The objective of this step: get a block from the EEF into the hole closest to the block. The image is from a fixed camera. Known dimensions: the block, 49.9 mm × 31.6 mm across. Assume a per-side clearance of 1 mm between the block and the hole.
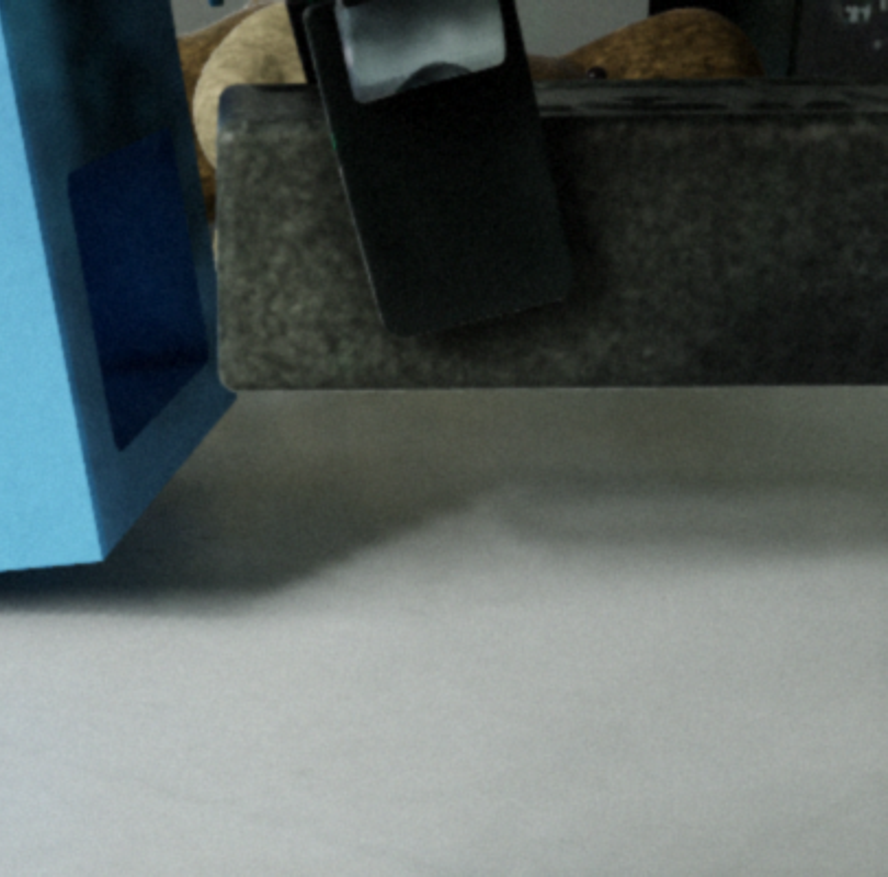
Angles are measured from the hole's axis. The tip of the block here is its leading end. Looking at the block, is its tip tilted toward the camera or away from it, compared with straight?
toward

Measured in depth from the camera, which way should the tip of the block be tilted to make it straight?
Away from the camera

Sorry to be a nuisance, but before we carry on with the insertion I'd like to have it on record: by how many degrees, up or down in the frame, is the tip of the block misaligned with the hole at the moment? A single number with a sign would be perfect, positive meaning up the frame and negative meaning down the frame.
+7°

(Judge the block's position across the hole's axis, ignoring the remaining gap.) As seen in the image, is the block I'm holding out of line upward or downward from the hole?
upward

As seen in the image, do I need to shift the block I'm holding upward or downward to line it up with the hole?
downward

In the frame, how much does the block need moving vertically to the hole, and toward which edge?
5 mm, toward the bottom edge
